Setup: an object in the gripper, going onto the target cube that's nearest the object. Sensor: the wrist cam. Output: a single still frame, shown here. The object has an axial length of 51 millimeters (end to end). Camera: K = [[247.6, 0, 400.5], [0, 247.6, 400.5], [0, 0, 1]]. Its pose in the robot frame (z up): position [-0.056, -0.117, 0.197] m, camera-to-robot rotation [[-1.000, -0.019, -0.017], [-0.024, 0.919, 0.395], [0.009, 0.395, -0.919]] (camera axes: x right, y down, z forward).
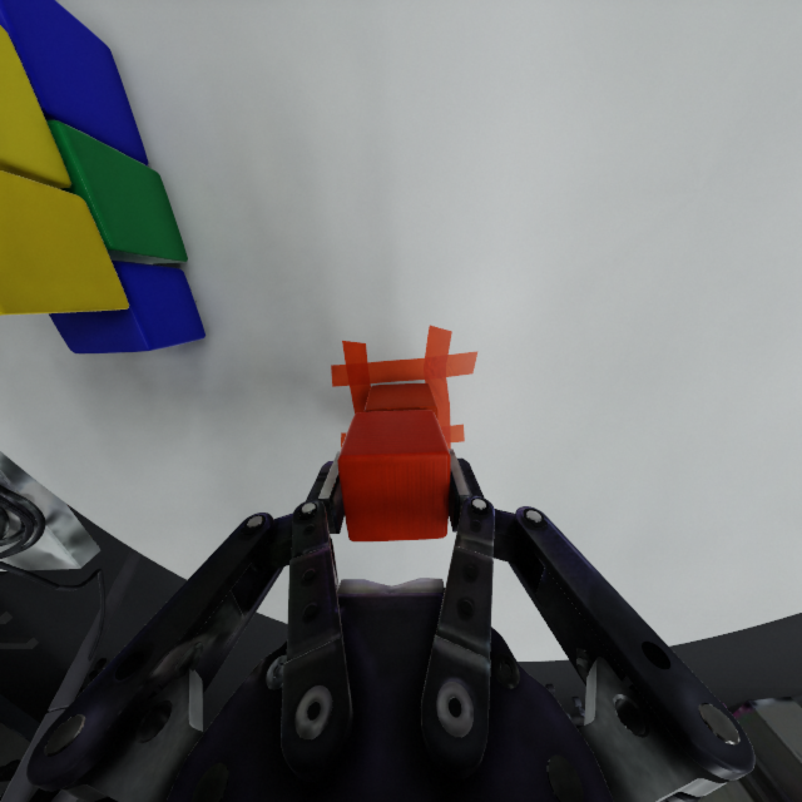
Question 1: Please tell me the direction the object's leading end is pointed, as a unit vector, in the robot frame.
[0.00, 0.05, -1.00]
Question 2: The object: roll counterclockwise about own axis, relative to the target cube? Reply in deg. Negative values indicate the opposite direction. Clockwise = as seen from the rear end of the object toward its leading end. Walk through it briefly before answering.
Across its leading end, its midline runs from (357, 446) to (434, 444)
Matched to the target cube, that would run from (357, 447) to (434, 444)
So it's rolled about 1° clockwise
Answer: -1
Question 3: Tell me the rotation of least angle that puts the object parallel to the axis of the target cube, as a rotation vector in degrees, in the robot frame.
[-3, 0, 0]
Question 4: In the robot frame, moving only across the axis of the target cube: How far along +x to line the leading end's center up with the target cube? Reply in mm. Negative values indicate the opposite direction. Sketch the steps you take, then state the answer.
Move right ≈ 4.3 mm, along [-1.00, -0.02, 0.00]
Move farther from the camera ≈ 2.5 mm, along [-0.02, 1.00, 0.00]
x: 4.3 × -1.0 + 2.5 × -0.02 = -4.4 mm
Answer: -4.4
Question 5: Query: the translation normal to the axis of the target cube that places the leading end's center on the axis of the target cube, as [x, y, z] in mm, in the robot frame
[-4.4, 2.4, 0.0]
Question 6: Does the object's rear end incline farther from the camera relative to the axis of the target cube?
no
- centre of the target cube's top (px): (402, 440)
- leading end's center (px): (395, 445)
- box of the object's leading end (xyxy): [353, 408, 434, 479]
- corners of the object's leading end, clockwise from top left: (353, 411), (434, 408), (433, 476), (361, 479)
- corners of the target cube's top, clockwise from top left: (363, 409), (438, 406), (437, 468), (370, 470)
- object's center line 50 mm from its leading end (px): (394, 502)
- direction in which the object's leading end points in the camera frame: [-0.01, -0.35, 0.94]
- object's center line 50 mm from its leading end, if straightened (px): (394, 506)
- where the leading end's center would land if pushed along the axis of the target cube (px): (396, 437)
